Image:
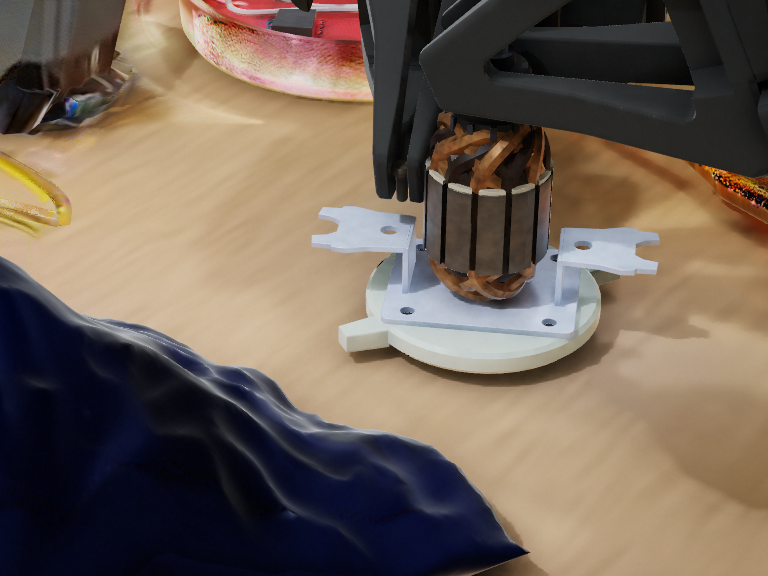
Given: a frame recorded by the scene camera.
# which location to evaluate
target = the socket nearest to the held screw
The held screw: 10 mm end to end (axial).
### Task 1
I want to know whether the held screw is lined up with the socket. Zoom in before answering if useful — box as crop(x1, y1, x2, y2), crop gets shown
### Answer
crop(340, 130, 460, 250)
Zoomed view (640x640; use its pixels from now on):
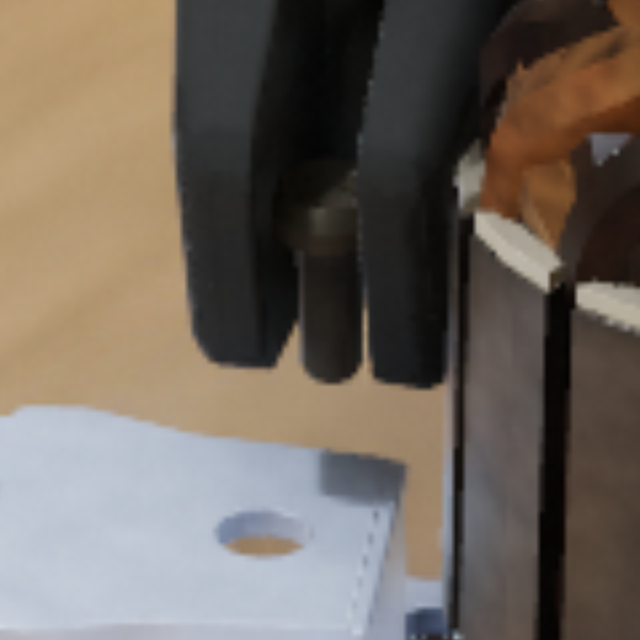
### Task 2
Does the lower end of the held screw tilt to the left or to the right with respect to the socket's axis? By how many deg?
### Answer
right, 1.8 degrees
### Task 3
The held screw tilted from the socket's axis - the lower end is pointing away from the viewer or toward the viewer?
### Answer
away
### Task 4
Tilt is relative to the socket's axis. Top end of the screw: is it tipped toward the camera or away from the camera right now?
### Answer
toward
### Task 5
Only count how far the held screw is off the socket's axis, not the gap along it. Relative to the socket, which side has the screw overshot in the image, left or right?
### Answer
Right
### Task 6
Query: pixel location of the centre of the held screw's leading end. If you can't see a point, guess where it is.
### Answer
(332, 370)
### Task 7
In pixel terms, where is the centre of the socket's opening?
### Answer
(263, 532)
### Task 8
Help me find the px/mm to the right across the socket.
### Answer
22.6
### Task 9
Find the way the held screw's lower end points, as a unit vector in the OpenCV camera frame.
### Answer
[0.02, 0.79, 0.61]
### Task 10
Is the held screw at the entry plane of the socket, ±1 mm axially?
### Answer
no
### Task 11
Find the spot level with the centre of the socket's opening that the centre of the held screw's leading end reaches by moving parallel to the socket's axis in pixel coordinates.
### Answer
(329, 521)
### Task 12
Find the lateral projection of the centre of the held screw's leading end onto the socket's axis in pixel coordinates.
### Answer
(266, 381)
